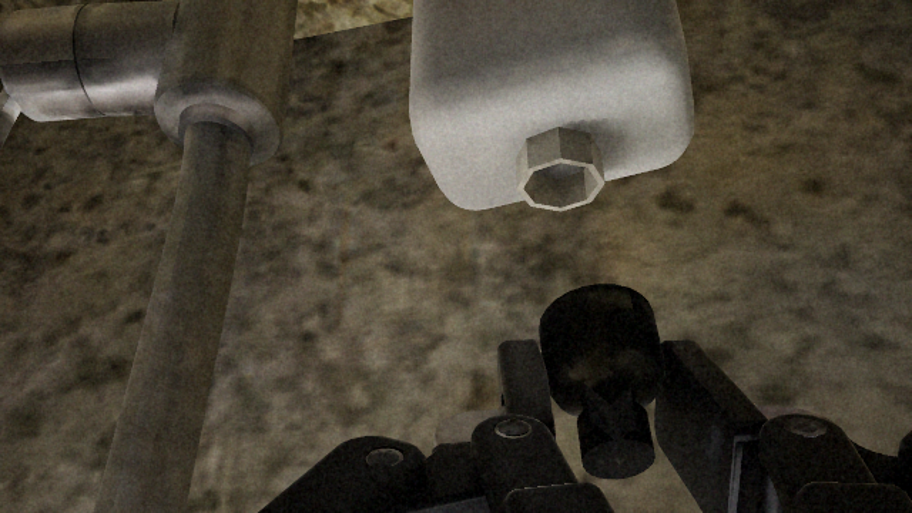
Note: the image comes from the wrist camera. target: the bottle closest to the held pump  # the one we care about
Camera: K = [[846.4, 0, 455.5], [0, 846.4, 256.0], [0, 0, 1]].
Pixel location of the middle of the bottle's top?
[560, 186]
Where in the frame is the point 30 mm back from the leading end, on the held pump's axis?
[618, 459]
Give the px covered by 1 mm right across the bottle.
4.5
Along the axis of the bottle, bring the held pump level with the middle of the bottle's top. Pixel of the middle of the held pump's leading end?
[580, 179]
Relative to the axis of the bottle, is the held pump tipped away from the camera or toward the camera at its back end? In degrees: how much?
toward, 8.1°
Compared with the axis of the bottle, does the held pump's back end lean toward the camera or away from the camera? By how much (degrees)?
toward, 8.1°
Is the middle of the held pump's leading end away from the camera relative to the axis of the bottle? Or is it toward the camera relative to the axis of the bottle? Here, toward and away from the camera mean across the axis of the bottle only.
toward
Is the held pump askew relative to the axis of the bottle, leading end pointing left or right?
left
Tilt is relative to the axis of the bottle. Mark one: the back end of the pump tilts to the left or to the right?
right
